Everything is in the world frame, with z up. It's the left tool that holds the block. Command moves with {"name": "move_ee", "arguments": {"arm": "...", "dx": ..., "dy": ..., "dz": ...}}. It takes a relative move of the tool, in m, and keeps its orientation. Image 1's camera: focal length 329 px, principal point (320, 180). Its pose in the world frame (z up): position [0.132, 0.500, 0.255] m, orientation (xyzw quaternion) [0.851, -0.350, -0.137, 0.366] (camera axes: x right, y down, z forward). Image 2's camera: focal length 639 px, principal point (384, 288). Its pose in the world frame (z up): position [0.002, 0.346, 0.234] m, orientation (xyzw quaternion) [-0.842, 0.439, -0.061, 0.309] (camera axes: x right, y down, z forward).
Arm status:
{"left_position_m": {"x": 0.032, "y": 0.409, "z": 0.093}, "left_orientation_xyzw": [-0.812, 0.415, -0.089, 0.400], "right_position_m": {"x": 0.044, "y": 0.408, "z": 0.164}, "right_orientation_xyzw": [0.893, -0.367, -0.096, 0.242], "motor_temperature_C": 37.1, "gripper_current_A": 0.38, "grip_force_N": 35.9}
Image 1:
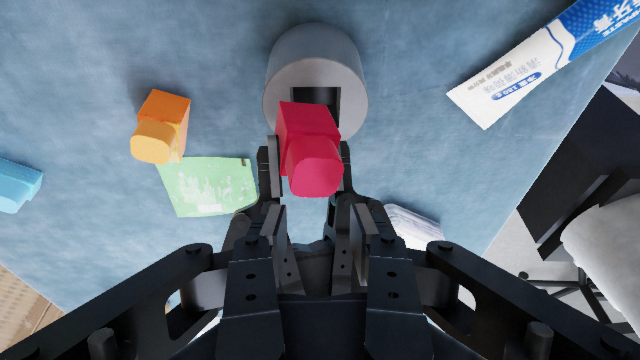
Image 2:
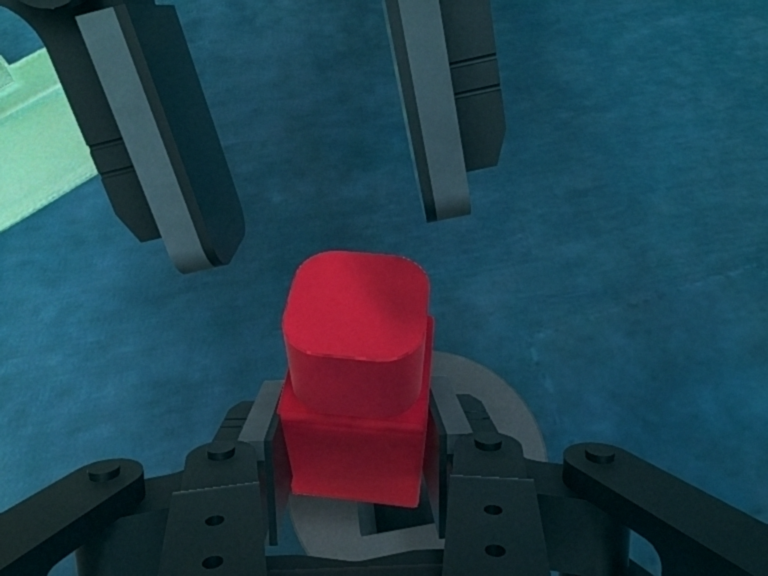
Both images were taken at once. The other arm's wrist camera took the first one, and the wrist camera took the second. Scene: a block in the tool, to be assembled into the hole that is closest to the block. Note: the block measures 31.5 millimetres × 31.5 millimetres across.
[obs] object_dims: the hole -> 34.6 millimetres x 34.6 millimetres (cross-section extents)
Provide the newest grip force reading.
35.9 N
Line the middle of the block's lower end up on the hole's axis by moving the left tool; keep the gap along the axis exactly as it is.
{"name": "move_ee", "arguments": {"arm": "left", "dx": 0.007, "dy": -0.008, "dz": 0.000}}
